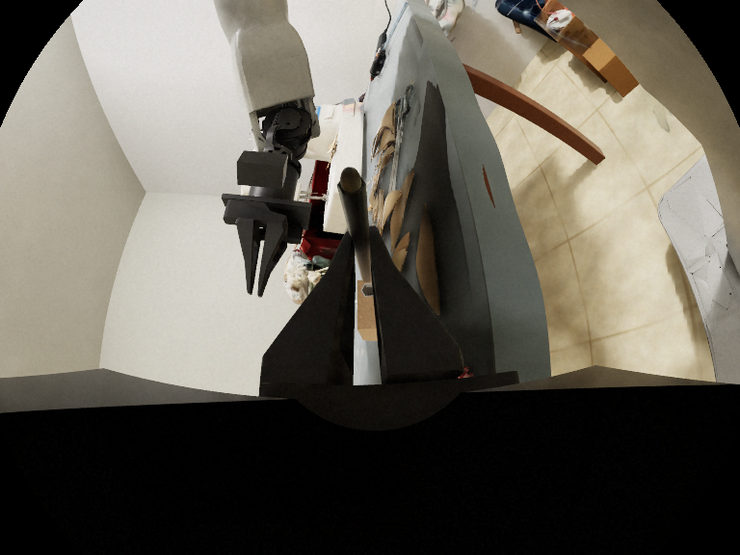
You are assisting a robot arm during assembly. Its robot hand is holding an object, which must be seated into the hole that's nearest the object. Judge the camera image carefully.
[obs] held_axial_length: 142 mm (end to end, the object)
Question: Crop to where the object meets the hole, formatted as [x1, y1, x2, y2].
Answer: [320, 230, 420, 330]
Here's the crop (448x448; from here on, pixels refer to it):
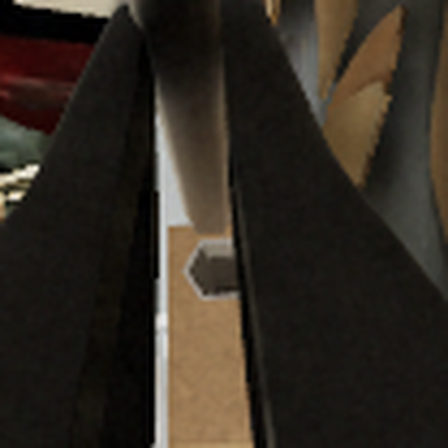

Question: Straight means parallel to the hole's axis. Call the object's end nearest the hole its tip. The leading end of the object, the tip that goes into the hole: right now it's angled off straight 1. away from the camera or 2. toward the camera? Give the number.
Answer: 1

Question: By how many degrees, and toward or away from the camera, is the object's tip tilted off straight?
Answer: 17 degrees, away from the camera.

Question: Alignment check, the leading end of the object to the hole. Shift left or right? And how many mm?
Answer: Left, 1.1 mm

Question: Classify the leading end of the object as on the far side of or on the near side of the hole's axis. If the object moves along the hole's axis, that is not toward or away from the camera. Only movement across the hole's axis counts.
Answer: Near side

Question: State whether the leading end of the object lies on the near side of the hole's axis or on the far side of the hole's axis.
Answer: Near side

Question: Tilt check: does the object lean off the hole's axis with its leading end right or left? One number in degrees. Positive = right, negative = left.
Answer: -1

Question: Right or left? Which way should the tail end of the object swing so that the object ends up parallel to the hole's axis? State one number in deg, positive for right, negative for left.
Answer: -1
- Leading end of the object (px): (209, 212)
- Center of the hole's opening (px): (218, 268)
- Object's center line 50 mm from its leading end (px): (196, 131)
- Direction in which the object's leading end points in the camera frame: [0.02, 0.21, 0.98]
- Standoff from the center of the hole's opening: 28.8 mm
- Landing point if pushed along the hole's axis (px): (229, 284)
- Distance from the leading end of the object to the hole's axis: 4.1 mm
